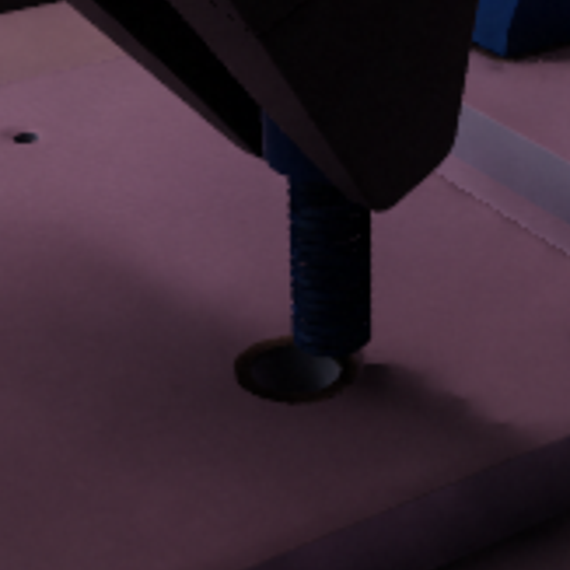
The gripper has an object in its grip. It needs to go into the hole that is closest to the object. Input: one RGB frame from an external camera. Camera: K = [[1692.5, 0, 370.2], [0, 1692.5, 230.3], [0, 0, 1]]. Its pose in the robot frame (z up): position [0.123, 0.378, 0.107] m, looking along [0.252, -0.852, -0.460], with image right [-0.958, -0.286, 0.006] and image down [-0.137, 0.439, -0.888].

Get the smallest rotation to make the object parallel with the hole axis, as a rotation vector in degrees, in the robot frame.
[1, 0, 0]
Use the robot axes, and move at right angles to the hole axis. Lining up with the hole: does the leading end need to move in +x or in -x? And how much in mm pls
+x, 3.6 mm
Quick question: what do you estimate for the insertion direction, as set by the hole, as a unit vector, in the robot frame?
[0.00, 0.00, -1.00]
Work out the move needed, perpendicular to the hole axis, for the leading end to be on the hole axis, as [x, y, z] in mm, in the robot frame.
[3.6, 1.0, 0.0]
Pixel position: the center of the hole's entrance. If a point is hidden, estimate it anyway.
(295, 368)
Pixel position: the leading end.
(331, 336)
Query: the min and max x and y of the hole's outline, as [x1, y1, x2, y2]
[249, 344, 341, 393]
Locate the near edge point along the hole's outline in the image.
(295, 393)
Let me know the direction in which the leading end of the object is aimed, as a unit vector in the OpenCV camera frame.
[0.00, 0.88, 0.47]
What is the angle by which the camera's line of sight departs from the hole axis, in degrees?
58°
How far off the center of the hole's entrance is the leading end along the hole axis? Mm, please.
3.8 mm
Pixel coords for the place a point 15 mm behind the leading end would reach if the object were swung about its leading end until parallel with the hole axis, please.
(331, 202)
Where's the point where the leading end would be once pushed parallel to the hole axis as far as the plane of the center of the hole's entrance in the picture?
(331, 368)
